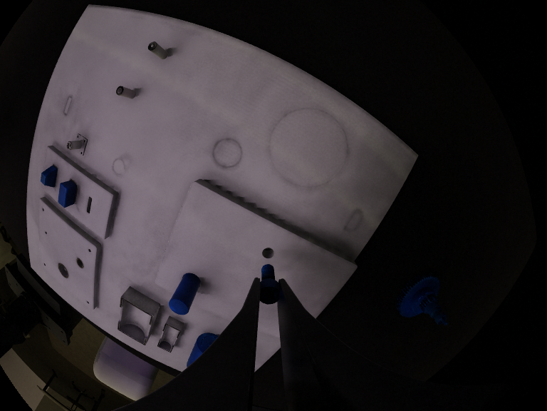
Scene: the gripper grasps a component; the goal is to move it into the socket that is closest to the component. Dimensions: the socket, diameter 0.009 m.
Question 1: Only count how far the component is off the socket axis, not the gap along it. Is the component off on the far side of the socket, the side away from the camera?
No
